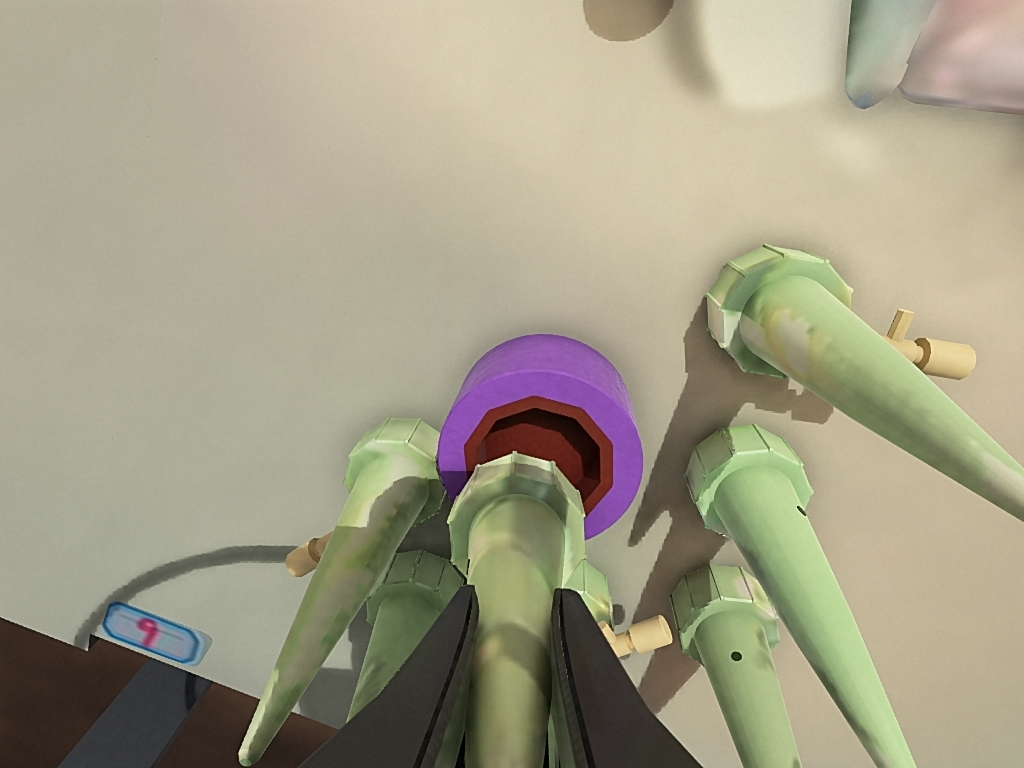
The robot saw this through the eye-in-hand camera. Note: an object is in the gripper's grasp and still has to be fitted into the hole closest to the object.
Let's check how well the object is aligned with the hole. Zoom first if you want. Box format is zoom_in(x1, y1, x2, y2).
zoom_in(200, 178, 790, 768)
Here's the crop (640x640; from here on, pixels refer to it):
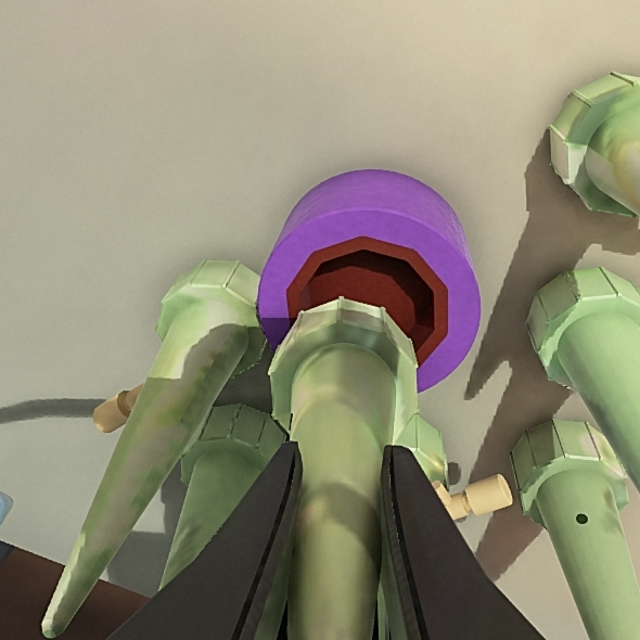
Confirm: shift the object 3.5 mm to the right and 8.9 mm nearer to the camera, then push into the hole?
Not yet. Swing the object's back end 2.4° to the left and 13.7° further from the camera, pivoting on its leading end. Then make that move, and slide it straight in.
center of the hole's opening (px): (367, 312)
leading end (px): (345, 363)
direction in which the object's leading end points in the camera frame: [0.03, -0.16, 0.99]
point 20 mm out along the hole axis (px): (361, 362)
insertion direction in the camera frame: [0.10, -0.38, 0.92]
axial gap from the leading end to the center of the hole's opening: 8.8 mm
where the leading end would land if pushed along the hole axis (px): (348, 341)
